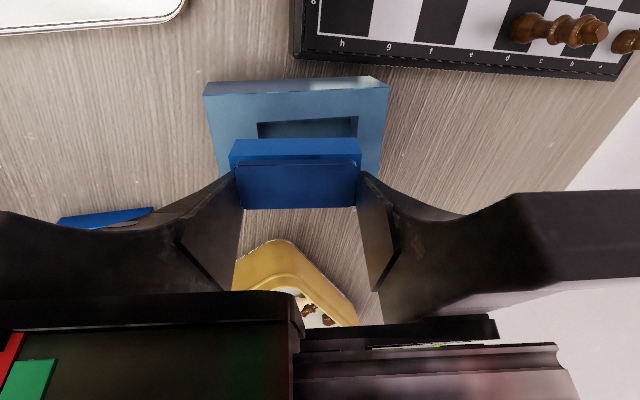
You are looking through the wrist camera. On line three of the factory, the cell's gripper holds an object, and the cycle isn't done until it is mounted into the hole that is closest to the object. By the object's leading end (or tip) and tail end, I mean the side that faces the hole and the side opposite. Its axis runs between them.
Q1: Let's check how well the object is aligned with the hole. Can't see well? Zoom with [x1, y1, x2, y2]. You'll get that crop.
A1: [190, 80, 420, 310]
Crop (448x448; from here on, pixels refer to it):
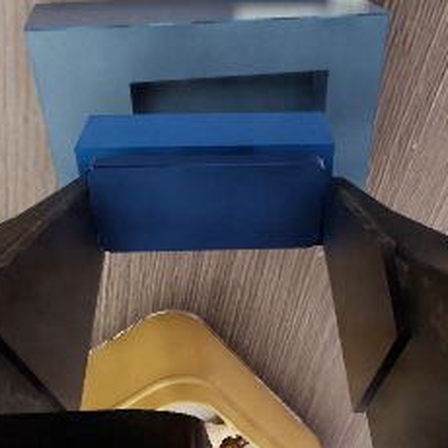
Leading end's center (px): (209, 164)
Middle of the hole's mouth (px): (233, 124)
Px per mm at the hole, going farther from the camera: 2.7
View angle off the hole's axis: 25.1°
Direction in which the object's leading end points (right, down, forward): [-0.04, -0.59, 0.80]
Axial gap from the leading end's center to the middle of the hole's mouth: 29.2 mm
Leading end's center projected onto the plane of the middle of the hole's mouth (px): (195, 125)
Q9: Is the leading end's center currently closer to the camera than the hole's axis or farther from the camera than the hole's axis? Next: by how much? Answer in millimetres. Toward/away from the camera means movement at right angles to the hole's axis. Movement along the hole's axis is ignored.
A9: Closer, 5.1 mm
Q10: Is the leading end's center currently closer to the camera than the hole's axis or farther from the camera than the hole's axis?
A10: Closer
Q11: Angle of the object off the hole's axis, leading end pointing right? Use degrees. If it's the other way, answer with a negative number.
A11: +10.7
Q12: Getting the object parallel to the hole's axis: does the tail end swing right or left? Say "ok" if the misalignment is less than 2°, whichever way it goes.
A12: Right
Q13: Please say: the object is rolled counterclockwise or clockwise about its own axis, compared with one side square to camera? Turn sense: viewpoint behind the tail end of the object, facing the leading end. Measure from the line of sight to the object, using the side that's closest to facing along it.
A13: Counterclockwise
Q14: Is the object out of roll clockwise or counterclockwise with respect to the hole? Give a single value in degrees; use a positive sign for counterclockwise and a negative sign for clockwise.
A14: +0.4
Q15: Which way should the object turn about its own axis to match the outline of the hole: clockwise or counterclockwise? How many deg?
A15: Clockwise, 0.4°
